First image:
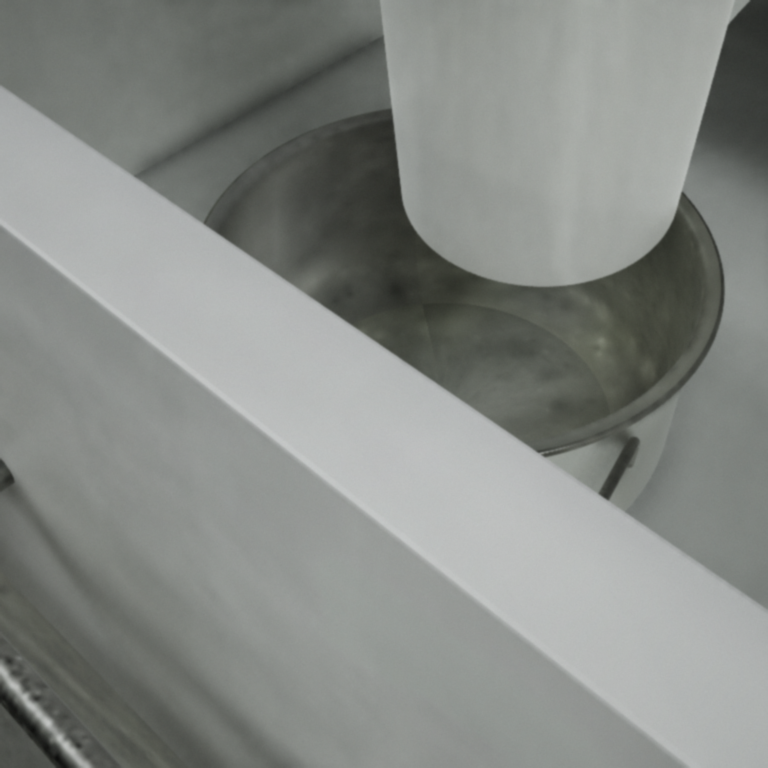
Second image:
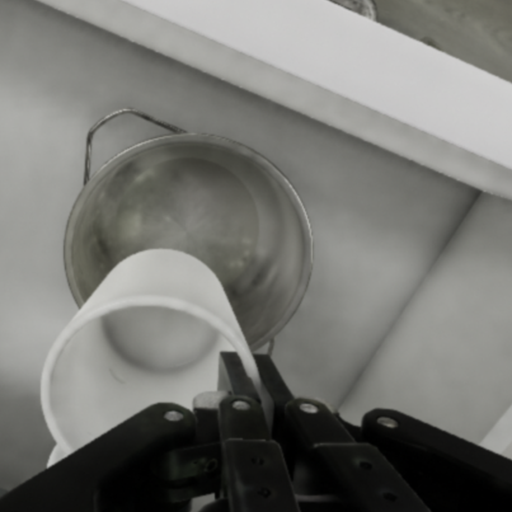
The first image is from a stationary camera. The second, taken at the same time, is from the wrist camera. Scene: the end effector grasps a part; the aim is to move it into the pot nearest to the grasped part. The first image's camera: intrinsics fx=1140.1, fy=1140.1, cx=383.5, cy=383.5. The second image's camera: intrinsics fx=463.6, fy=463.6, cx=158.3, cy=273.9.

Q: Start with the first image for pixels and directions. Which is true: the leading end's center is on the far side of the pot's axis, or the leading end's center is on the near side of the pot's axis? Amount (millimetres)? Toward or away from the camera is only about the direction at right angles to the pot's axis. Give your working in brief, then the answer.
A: The first image: leading end at [538, 186], pot at [455, 254]
The second image: leading end at [161, 312], pot at [186, 262]
Let g be the gap along the axis, d the offset away from the first image's camera, and s the offset to the right in the first image
s ≈ 17.8 mm
In the first image it looks 16.5 mm out along the axis: 0.75 g + 0.66 d - 0.03 s = 16.5
In the second image it looks 24.3 mm out along the axis: 0.33 g + 0.91 d + 0.24 s = 24.3
Solving: g = 4.9 mm, d = 20.2 mm
Answer: 20.2 mm to the far side

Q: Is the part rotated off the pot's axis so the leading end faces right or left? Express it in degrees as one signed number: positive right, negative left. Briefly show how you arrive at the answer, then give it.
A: Leading end at [538, 186]
30 mm back along its center line: [546, 82]
If it were straight, that would be at [550, 75]
The difference has a component of 3.9 px left
At about 4.68 px/mm, that's 3.9 / 4.68 = 0.8 mm
Its rear end leans asin(0.8 / 30) = 2° that way, so its leading end points right
Answer: 2

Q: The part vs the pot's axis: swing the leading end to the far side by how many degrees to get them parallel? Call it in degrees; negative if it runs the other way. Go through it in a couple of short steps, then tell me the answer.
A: Leading end at [538, 186]
30 mm back along its center line: [546, 82]
If it were straight, that would be at [550, 75]
The difference has a component of 7.0 px to the near side
At about 2.59 px/mm, that's 7.0 / 2.59 = 2.7 mm
Its rear end leans asin(2.7 / 30) = 5° that way, so its leading end points to the far side
Answer: -5
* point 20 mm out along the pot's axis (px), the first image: [458, 183]
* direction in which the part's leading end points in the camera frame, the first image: [0.05, 0.61, 0.79]
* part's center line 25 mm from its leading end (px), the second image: [159, 331]
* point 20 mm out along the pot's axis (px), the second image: [186, 278]
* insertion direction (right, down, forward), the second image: [0.05, -0.36, 0.93]
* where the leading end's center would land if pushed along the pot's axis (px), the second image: [162, 307]
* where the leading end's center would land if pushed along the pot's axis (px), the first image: [536, 203]
